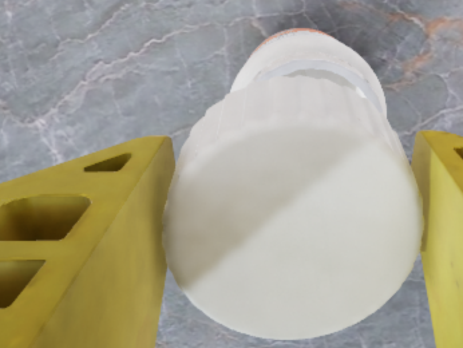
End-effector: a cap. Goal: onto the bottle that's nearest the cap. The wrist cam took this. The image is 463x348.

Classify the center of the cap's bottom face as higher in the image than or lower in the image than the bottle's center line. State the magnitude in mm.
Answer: lower, 2 mm

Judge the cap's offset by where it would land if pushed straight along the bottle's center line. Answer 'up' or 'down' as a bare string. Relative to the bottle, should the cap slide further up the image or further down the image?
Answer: up

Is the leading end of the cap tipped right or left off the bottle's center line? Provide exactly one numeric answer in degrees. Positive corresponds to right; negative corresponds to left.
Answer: -1

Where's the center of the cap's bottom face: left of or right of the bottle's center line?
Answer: left

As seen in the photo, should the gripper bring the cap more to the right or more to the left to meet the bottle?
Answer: It should bring it more to the right.

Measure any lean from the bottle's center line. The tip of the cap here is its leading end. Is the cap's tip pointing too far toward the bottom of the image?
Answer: No
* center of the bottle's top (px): (311, 136)
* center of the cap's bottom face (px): (292, 182)
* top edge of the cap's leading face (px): (293, 74)

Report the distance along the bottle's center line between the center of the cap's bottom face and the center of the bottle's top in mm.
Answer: Hard to tell when looking along the axis: roughly 19 to 33 mm. A look from the side would help.
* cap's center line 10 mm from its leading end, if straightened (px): (293, 202)
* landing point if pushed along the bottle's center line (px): (292, 145)
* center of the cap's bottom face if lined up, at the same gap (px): (316, 169)
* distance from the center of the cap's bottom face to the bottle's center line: 5 mm
